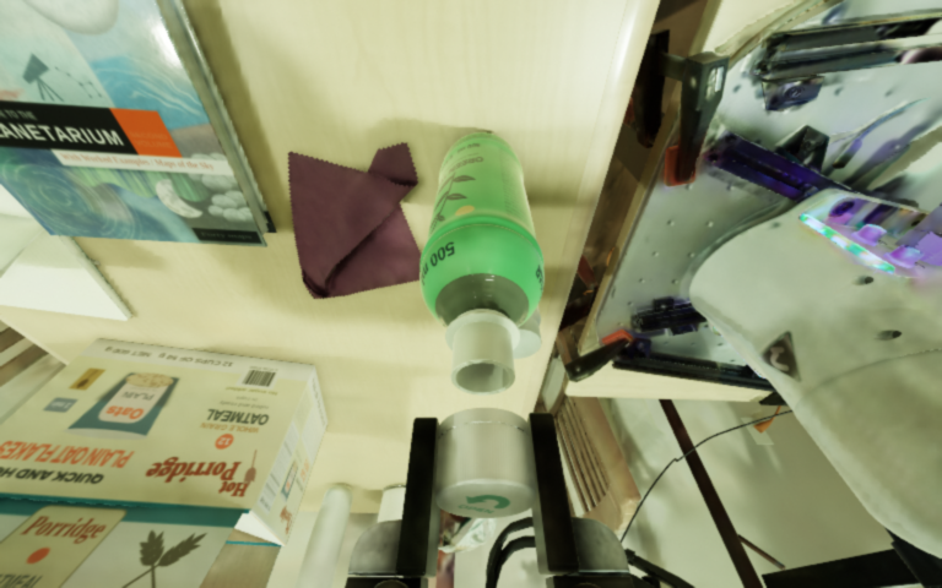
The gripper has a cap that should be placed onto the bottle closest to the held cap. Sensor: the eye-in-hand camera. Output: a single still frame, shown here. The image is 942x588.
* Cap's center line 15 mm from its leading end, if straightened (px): (484, 481)
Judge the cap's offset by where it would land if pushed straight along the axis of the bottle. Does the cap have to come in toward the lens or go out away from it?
out
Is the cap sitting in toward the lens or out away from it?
in
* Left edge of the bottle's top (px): (450, 379)
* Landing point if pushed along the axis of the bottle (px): (483, 375)
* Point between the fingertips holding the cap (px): (483, 425)
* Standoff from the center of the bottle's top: 21.7 mm
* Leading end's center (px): (484, 432)
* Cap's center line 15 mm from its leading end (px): (485, 480)
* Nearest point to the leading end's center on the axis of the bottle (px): (483, 435)
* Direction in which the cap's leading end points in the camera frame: [0.00, -0.63, 0.77]
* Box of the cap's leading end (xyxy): [438, 407, 530, 452]
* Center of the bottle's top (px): (482, 379)
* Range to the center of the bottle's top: 12.8 cm
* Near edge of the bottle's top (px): (482, 359)
